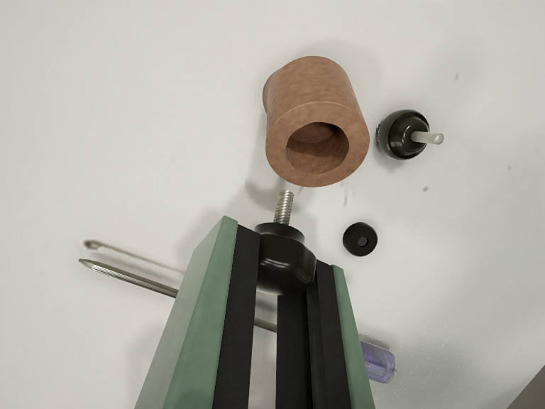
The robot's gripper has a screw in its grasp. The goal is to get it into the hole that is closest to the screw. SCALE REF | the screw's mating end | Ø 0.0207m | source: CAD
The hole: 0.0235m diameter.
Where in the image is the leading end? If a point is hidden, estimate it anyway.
[286, 194]

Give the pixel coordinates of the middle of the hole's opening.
[316, 150]

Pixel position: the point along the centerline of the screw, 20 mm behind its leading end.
[277, 243]

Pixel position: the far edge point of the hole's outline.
[317, 174]

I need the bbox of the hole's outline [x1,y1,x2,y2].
[285, 122, 349, 174]

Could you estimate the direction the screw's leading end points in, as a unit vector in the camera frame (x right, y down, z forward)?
[0.17, -0.83, 0.53]

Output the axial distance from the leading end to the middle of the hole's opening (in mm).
12.6 mm

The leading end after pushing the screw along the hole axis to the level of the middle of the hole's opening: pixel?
[285, 172]

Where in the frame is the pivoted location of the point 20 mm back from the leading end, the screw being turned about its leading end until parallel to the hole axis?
[287, 237]

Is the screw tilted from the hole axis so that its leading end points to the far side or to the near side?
near side

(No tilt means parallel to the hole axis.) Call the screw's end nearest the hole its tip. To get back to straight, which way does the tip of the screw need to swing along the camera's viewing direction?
Away from the camera

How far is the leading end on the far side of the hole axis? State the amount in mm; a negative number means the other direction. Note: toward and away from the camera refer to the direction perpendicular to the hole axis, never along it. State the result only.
9.4

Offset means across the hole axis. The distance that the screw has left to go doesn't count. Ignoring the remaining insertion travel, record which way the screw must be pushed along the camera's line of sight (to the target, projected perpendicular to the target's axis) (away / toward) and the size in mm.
Toward, 9.4 mm

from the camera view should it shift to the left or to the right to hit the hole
to the right
